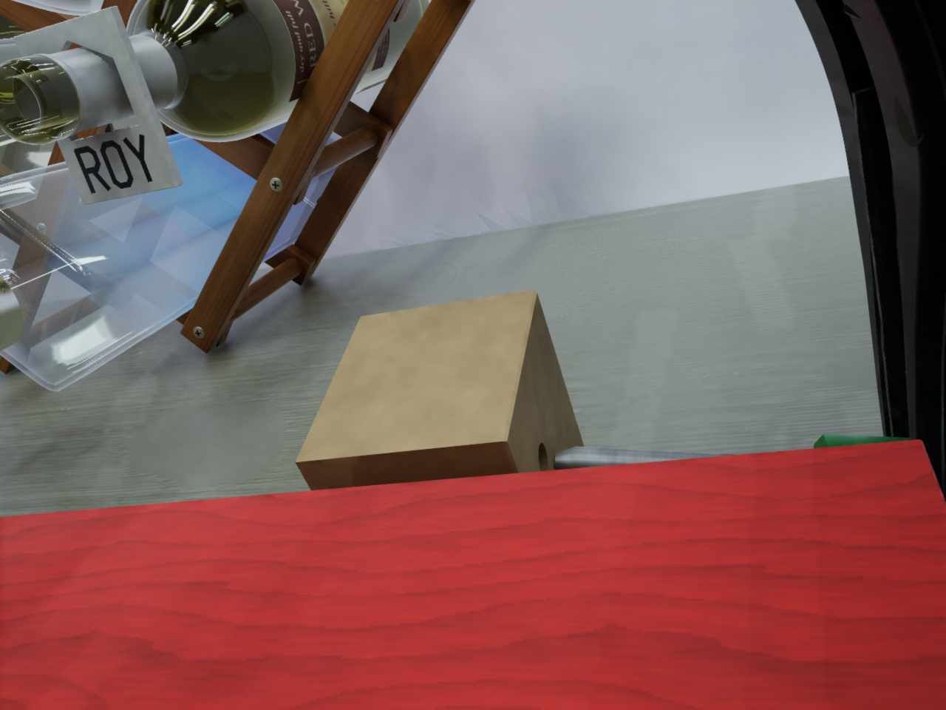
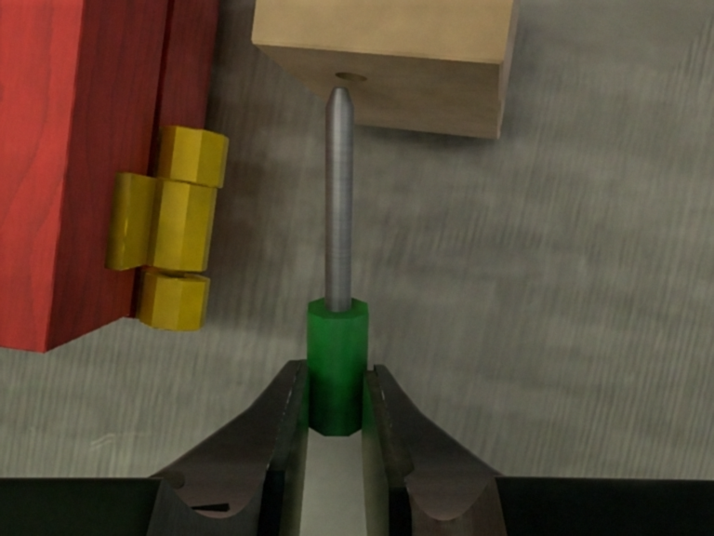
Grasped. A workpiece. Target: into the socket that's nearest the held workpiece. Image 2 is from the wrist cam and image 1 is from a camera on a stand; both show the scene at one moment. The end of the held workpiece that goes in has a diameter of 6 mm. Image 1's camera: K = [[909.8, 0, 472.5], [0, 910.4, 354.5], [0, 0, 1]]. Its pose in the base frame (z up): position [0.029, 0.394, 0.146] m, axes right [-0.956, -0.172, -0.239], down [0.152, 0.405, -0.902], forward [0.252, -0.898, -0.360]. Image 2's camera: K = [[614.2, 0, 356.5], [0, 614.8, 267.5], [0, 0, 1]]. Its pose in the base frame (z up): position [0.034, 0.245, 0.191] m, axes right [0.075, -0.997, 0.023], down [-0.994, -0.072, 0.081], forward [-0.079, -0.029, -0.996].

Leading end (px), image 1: [553, 461]
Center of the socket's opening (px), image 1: [543, 460]
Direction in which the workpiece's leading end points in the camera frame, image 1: [-0.99, -0.04, 0.11]
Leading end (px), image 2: [340, 86]
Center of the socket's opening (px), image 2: [351, 76]
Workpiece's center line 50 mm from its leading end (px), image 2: [337, 314]
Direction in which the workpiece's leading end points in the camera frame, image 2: [0.02, -0.95, -0.31]
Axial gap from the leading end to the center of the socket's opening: 2.4 mm
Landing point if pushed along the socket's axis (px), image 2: [341, 74]
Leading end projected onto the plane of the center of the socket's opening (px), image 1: [540, 462]
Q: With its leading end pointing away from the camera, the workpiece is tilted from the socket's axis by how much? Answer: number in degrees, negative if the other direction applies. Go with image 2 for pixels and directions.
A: -13
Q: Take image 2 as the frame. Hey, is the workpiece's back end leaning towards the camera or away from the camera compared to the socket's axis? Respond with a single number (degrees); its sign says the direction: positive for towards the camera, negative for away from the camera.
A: -13
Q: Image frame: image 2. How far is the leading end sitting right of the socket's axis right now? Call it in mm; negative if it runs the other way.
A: -1.9
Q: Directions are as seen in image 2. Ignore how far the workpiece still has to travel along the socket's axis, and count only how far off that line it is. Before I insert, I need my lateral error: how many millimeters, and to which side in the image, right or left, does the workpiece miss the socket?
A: 1.9 mm, left
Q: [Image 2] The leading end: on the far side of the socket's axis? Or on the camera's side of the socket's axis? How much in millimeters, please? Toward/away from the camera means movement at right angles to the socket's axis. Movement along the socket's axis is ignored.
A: Camera's side, 0.6 mm
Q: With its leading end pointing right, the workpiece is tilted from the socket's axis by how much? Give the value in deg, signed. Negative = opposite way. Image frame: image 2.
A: -7
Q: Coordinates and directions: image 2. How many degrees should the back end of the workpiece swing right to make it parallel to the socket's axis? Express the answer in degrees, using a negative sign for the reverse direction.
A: -7
